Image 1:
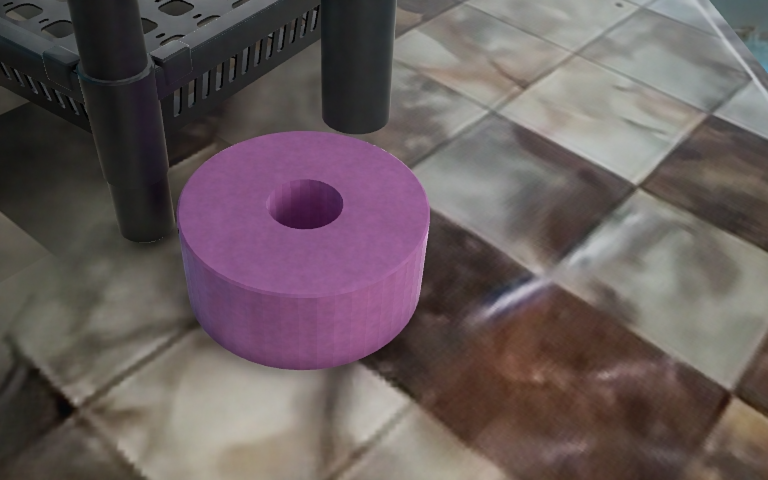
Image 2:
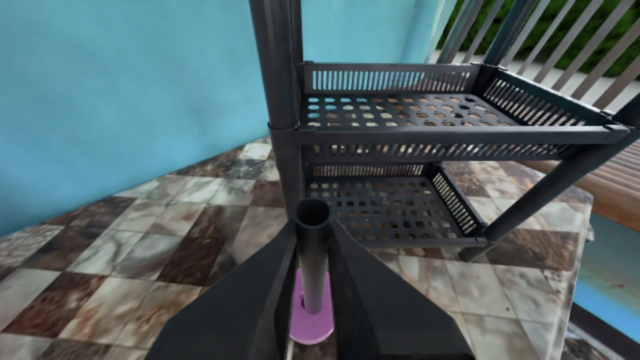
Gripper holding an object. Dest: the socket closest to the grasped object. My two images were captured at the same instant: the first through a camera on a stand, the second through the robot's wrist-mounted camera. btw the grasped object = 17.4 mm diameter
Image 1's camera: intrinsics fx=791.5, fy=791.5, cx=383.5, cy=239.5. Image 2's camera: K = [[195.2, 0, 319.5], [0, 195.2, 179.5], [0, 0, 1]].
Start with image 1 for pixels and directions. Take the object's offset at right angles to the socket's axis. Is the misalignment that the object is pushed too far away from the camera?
No
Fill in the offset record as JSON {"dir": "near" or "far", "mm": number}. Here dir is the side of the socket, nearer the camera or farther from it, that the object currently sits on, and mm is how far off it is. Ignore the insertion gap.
{"dir": "near", "mm": 3.5}
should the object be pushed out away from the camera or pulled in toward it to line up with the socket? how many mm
pushed out away from the camera, 3.5 mm
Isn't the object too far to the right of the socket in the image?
Yes
